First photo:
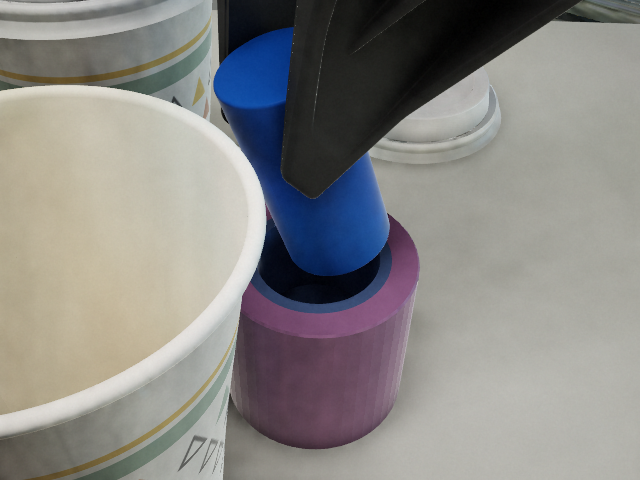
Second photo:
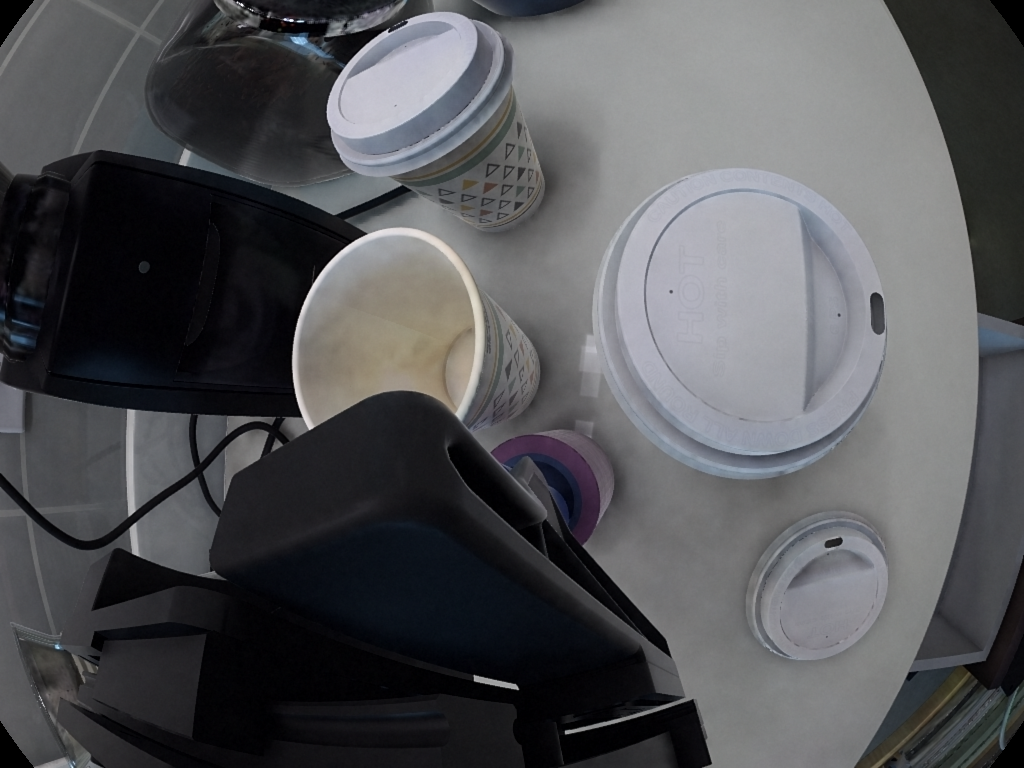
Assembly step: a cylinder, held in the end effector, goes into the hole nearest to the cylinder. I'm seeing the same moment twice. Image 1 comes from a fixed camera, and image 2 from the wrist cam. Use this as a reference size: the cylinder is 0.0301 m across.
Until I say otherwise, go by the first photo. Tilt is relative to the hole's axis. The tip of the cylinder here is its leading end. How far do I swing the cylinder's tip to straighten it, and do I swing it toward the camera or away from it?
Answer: 5°, toward the camera
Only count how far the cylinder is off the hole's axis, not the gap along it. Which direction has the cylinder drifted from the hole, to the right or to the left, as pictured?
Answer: It has drifted to the right.
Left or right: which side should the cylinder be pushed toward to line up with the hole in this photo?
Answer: left
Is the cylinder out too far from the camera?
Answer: Yes
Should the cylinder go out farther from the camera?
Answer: No
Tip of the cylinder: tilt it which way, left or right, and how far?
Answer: 16° to the left
